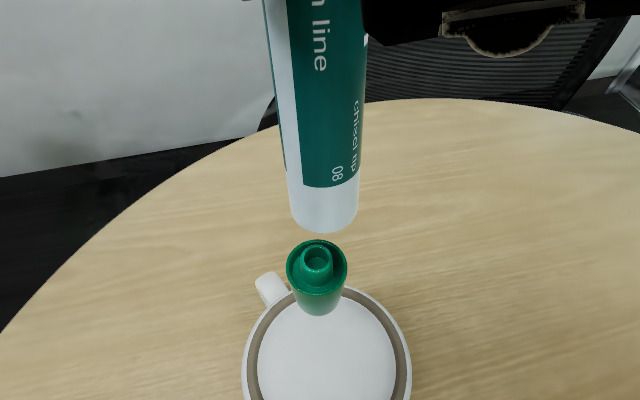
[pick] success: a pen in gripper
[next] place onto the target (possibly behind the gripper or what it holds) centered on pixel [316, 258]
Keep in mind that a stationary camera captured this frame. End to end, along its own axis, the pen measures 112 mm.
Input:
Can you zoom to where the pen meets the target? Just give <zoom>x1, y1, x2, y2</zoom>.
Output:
<zoom>230, 100, 430, 300</zoom>
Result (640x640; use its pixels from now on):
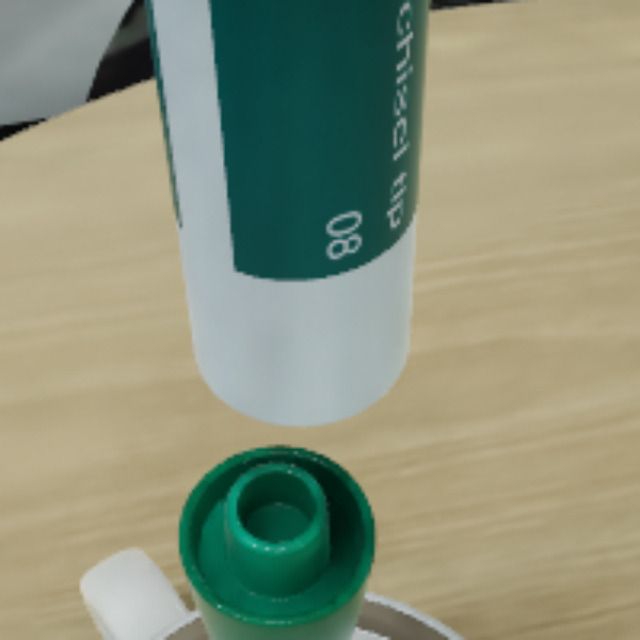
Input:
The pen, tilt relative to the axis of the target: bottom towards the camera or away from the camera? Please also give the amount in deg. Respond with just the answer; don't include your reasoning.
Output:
Towards, 3.7 degrees
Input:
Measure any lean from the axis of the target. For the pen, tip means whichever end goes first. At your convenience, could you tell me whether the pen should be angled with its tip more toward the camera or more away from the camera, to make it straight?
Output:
Away
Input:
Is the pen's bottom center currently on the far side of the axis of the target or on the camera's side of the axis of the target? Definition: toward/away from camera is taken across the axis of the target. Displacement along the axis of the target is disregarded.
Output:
Far side
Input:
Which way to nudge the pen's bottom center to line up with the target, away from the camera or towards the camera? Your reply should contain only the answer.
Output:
Towards
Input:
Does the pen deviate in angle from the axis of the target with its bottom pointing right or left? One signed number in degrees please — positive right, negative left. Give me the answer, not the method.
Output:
1.2
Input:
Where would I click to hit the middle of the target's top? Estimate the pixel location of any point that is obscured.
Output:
(276, 506)
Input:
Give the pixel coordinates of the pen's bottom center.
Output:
(301, 342)
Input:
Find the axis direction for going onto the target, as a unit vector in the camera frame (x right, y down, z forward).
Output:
[0.01, 0.59, 0.81]
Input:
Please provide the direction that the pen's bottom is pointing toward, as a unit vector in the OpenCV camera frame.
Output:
[0.03, 0.64, 0.77]
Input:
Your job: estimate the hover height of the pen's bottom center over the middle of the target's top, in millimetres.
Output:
14 mm
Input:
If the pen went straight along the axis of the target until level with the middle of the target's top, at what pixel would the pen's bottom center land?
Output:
(301, 425)
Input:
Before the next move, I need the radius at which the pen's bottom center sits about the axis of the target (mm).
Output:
9 mm
